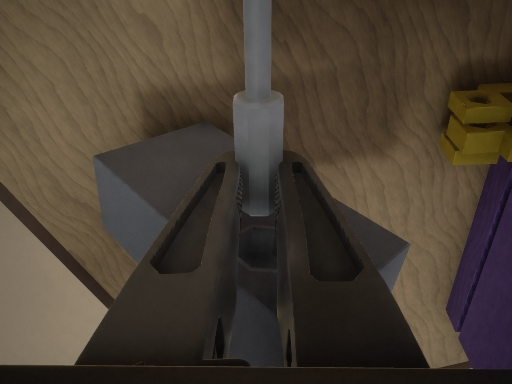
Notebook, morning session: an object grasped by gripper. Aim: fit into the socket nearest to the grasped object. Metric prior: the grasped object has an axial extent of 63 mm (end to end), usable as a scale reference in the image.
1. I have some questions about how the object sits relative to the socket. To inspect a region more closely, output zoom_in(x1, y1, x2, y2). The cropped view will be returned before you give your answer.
zoom_in(110, 30, 390, 310)
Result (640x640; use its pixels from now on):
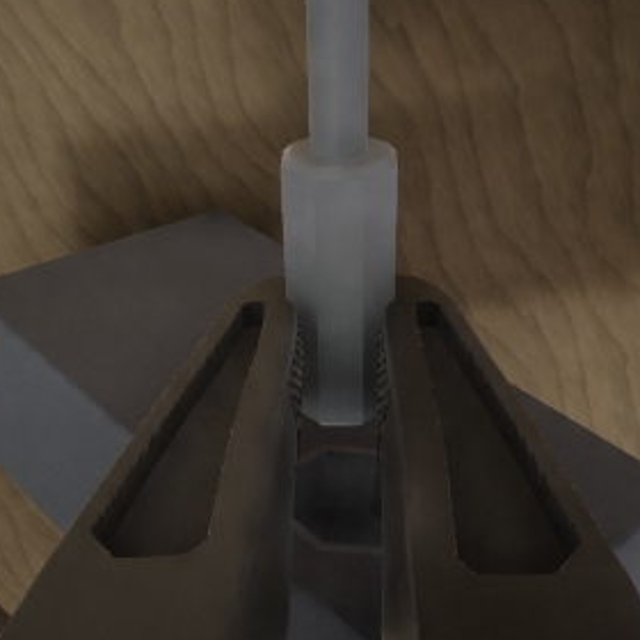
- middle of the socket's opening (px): (352, 496)
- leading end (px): (342, 401)
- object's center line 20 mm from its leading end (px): (340, 252)
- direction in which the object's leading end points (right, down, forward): [0.01, 0.84, 0.54]
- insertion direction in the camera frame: [-0.09, 0.82, 0.57]
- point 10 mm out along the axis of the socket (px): (361, 433)
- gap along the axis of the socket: 10.6 mm
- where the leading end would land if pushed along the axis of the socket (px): (333, 467)
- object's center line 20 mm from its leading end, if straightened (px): (359, 256)

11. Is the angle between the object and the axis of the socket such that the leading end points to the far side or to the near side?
near side

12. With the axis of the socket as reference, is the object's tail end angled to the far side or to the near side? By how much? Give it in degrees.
2 degrees to the far side

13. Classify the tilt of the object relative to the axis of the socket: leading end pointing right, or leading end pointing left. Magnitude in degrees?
6 degrees right

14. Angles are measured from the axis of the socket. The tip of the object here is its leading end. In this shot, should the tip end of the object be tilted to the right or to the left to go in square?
It should be tilted to the left.

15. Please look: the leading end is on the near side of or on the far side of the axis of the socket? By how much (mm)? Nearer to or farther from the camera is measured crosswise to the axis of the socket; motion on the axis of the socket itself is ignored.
4.9 mm to the far side

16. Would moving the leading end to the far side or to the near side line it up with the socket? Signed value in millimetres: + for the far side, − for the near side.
-4.9
